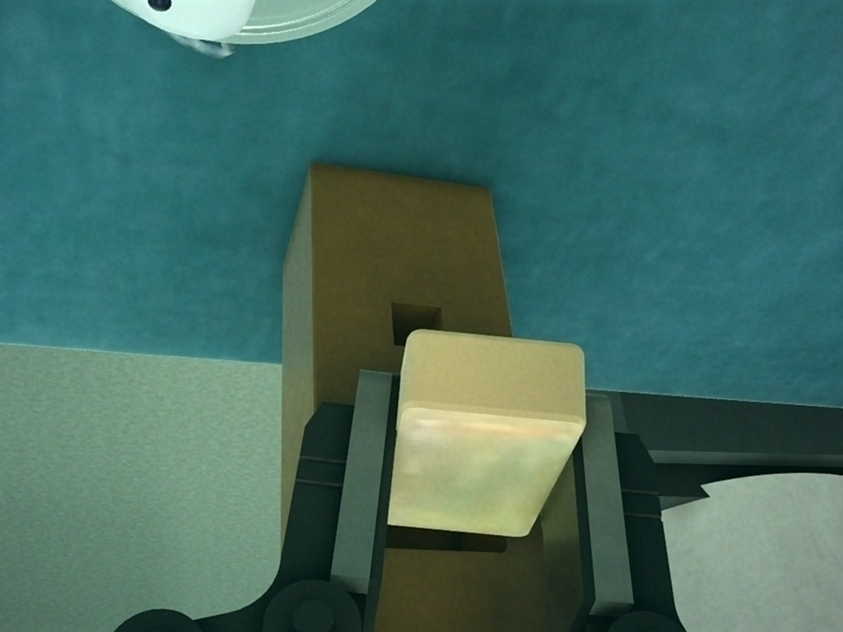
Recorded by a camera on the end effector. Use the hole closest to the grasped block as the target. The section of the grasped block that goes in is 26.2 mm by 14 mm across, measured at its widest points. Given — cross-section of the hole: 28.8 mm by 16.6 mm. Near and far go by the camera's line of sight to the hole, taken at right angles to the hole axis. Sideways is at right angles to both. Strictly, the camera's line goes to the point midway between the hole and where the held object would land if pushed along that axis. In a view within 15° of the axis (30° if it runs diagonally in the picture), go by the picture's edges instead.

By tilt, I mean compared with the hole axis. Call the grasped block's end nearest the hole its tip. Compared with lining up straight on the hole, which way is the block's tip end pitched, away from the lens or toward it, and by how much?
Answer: Away from the lens, 7°

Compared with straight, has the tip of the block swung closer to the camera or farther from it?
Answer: farther

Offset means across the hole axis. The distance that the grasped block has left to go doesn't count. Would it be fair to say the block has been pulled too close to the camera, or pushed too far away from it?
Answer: pulled

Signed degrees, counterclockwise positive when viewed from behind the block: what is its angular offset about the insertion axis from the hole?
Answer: -8

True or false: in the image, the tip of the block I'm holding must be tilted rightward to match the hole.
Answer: False
